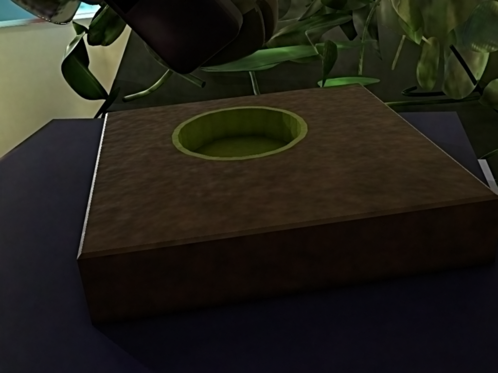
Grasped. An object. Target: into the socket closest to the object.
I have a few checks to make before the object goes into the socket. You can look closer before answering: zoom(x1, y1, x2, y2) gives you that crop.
zoom(70, 0, 360, 290)
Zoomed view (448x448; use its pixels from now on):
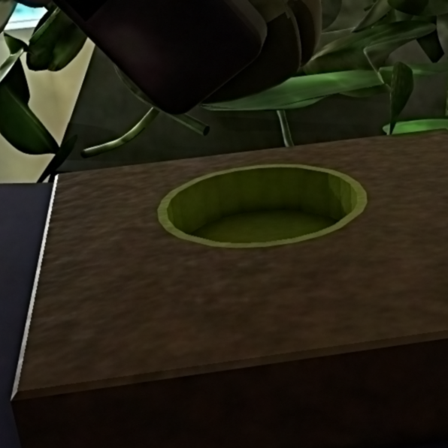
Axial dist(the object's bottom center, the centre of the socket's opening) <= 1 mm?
No
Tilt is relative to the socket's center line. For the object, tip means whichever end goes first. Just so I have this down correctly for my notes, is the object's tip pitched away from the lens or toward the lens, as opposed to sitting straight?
Away
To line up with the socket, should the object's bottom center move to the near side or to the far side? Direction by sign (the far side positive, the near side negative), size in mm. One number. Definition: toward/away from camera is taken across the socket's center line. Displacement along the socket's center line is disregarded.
-3.5
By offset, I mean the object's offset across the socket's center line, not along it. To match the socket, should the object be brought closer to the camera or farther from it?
Closer
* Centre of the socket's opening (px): (261, 201)
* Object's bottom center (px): (230, 62)
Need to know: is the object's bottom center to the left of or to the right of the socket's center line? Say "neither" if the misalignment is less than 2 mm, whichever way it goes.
Left
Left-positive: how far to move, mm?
-3.5 mm
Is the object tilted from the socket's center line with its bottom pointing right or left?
Right
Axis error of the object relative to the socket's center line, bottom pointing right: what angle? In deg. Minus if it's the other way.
6.6
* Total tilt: 14.5 deg
